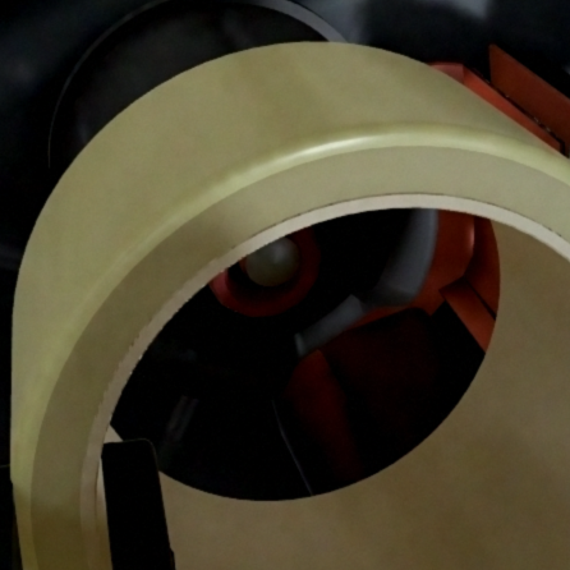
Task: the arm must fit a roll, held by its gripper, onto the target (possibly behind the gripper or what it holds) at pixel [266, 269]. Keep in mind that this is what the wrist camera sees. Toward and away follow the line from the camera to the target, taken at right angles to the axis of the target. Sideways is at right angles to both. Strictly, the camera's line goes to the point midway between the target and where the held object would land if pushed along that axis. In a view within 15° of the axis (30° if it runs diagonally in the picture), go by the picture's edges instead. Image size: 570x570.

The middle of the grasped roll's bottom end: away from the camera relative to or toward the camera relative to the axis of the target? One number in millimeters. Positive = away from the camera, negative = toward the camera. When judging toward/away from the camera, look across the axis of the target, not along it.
-4.5

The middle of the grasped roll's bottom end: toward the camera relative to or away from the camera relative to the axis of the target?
Toward

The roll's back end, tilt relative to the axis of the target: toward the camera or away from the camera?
Toward

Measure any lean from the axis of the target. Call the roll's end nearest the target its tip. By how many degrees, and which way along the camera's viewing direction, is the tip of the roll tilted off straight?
5° away from the camera

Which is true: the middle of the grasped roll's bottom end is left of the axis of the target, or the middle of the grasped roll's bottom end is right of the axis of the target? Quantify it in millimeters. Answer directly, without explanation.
Right, 2.0 mm

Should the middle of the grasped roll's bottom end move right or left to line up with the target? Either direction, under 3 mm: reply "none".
none

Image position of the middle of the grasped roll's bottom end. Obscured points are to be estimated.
(296, 309)

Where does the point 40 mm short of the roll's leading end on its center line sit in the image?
(363, 437)

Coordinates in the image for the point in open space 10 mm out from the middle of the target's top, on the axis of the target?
(278, 296)

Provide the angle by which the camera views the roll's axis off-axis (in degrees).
30°

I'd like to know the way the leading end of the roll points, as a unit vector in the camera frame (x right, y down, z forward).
[-0.19, -0.23, 0.95]

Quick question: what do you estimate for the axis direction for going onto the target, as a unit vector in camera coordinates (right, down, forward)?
[-0.22, -0.30, 0.93]

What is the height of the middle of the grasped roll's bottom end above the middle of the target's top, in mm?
22.9 mm

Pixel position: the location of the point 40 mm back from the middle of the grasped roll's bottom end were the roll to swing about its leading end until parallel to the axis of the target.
(368, 456)

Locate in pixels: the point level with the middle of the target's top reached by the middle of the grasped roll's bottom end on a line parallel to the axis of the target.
(266, 247)

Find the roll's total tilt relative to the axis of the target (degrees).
5°
